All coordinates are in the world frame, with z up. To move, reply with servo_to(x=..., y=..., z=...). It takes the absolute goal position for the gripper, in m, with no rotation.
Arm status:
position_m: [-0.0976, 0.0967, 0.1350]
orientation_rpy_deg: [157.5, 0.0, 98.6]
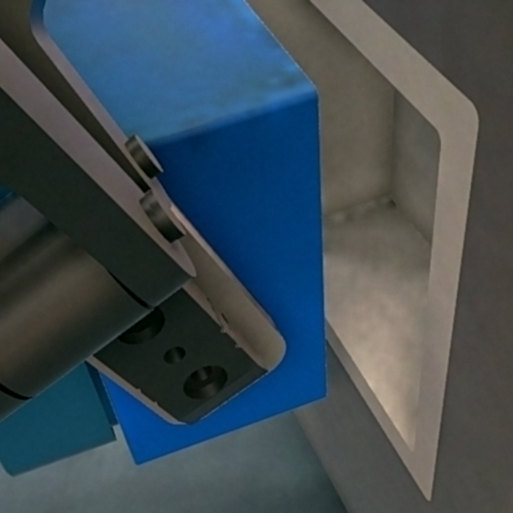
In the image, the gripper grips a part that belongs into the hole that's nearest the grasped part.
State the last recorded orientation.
[157.5, 0.0, 98.6]

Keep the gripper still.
servo_to(x=-0.0976, y=0.0967, z=0.1350)
